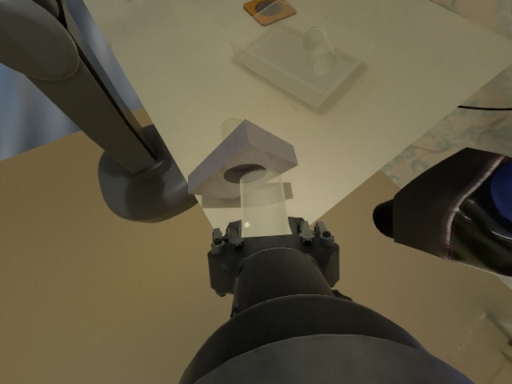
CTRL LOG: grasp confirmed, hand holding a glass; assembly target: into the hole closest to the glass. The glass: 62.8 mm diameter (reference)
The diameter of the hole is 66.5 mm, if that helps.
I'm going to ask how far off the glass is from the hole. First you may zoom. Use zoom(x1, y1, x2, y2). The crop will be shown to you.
zoom(180, 120, 320, 260)
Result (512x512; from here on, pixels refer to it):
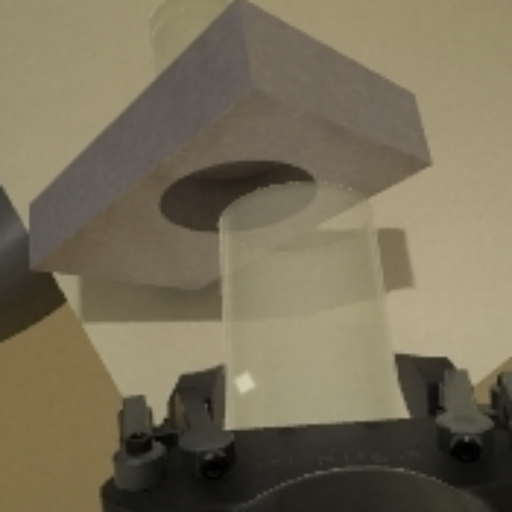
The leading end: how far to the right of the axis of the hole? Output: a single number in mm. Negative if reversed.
21.9
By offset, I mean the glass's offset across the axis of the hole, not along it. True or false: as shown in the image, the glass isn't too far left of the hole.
True
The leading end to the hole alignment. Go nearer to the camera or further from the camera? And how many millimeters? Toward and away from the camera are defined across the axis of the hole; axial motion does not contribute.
Unclear from this view: somewhere between 5.0 mm nearer and 7.0 mm further. A closer look or another angle would help.
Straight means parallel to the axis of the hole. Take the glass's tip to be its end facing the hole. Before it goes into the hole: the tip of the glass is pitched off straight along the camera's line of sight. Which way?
Away from the lens
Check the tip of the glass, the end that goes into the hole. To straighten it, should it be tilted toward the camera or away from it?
Toward the camera
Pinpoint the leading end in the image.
(296, 221)
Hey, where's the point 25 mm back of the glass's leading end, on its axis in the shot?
(301, 277)
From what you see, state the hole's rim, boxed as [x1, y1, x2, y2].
[159, 160, 317, 232]
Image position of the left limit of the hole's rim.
(161, 212)
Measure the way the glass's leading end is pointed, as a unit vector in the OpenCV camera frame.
[-0.07, -0.92, 0.39]
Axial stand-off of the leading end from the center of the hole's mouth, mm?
14.6 mm
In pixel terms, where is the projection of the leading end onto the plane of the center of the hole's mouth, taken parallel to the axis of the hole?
(290, 189)
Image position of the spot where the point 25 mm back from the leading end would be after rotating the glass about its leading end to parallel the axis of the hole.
(306, 278)
